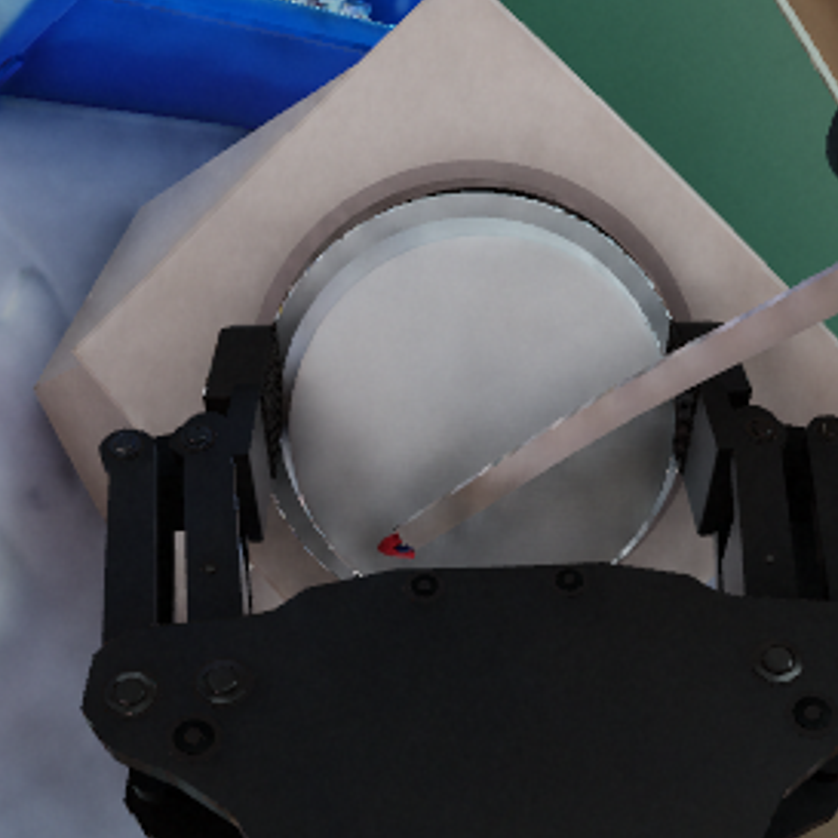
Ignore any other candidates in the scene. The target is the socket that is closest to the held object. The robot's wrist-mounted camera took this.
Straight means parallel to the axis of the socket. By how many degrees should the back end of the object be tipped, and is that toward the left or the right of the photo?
11°, toward the left.
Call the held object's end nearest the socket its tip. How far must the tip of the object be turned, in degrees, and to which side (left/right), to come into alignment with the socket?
11 degrees, right
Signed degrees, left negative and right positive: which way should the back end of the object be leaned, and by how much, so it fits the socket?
-11°
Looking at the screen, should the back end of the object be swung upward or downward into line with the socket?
upward
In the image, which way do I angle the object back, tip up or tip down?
Tip down
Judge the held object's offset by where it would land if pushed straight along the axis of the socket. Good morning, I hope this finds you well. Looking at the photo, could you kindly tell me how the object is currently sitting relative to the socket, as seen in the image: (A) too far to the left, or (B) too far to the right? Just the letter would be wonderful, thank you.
B
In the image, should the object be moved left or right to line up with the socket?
Left
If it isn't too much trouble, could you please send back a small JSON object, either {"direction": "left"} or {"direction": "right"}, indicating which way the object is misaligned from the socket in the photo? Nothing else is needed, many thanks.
{"direction": "right"}
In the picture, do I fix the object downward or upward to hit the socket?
Fix it upward in the picture.
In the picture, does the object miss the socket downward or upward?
It misses downward in the picture.
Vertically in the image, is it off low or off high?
Low
